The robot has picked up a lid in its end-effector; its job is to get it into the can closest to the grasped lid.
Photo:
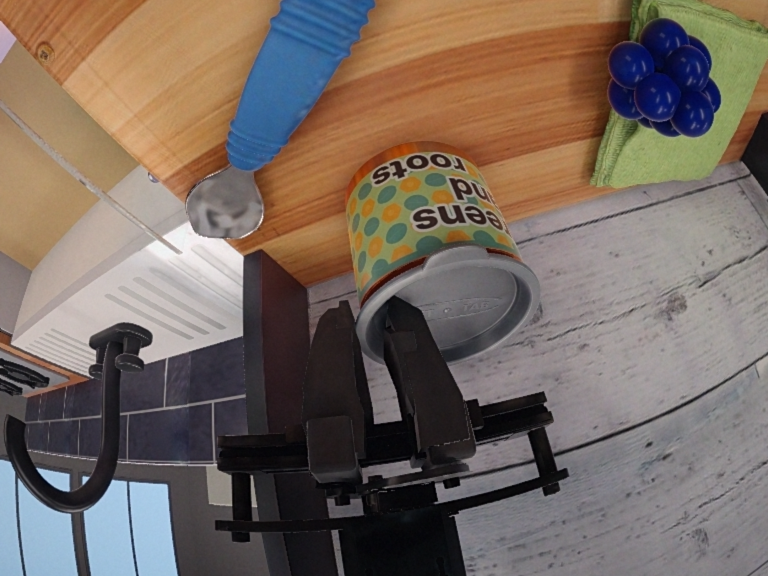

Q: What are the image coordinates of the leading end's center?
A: [446, 309]

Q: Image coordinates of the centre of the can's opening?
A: [445, 299]

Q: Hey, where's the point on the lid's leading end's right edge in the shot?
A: [518, 287]

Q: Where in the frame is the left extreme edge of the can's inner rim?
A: [366, 320]

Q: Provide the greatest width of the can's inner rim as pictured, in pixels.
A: 165

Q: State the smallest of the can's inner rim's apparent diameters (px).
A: 72

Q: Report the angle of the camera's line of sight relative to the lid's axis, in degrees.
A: 57

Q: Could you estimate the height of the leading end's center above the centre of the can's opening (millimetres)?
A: 6

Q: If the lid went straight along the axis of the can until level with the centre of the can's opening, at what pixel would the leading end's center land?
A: [443, 295]

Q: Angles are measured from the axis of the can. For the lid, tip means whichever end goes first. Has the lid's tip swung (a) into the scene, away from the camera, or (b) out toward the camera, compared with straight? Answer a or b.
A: a

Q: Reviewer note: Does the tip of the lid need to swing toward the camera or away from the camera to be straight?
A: The tip needs to swing 9° toward the camera.

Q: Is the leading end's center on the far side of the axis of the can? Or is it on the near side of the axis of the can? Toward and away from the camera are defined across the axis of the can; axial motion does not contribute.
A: near side

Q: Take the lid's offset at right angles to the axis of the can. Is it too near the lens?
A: Yes

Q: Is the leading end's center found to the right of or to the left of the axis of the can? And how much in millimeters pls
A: 0 mm

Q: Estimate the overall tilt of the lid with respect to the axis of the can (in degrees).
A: 10
